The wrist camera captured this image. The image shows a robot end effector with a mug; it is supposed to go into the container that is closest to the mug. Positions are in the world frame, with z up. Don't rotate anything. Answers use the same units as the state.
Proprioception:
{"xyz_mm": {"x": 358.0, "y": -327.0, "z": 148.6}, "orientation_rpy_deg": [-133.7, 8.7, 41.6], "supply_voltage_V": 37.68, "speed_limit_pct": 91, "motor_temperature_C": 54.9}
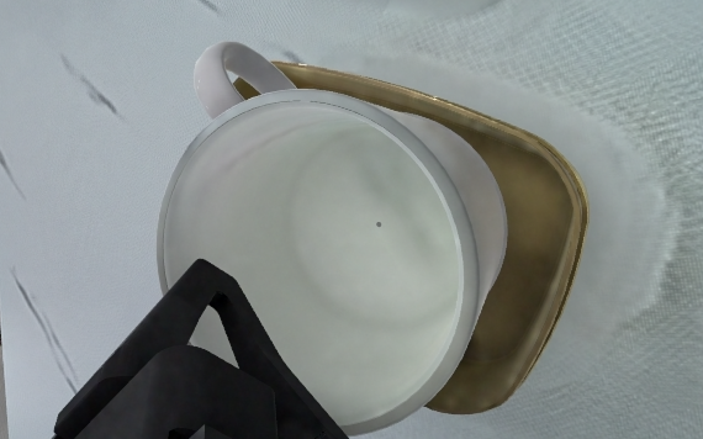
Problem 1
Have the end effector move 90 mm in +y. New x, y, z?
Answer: {"x": 358.0, "y": -237.0, "z": 148.6}

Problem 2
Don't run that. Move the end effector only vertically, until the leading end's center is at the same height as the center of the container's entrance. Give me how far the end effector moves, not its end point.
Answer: {"x": 0.0, "y": 0.0, "z": -14.6}
